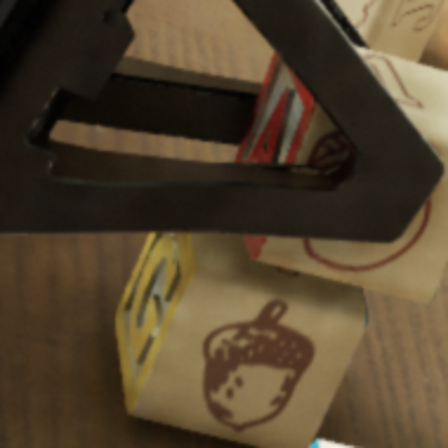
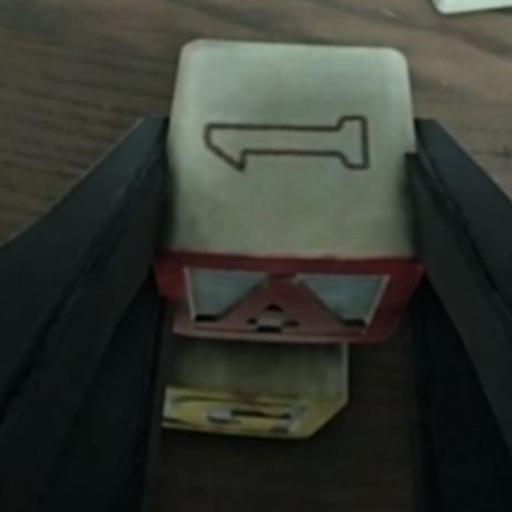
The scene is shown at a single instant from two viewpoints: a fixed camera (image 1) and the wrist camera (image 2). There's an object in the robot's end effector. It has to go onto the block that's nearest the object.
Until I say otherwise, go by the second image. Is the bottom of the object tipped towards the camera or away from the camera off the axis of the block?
away

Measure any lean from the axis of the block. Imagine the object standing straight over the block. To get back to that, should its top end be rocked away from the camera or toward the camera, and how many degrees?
Away from the camera, 3 degrees.

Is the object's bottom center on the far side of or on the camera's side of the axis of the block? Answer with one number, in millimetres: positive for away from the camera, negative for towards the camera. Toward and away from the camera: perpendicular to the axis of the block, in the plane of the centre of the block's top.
8

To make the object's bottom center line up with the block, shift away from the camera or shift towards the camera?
towards

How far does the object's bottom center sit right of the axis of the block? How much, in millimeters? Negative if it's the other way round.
1

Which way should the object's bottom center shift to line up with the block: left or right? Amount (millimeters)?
1 mm left

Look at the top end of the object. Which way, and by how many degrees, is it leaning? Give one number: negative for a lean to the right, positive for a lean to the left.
+7°

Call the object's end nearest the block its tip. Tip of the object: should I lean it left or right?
Left.
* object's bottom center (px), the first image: [326, 247]
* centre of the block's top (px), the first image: [272, 244]
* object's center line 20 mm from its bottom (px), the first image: [368, 137]
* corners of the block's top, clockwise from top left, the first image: [175, 171], [348, 220], [372, 317], [191, 269]
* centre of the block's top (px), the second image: [249, 298]
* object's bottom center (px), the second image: [282, 247]
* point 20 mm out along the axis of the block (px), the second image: [272, 242]
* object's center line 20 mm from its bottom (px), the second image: [288, 183]
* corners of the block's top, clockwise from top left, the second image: [163, 197], [345, 219], [347, 402], [137, 383]
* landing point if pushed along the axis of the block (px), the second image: [277, 258]
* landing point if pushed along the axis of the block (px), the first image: [316, 268]

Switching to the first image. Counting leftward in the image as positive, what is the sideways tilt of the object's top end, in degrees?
3°

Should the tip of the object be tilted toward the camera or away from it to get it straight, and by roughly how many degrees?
Away from the camera, 7°

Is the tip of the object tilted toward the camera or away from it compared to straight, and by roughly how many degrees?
Toward the camera, 7°
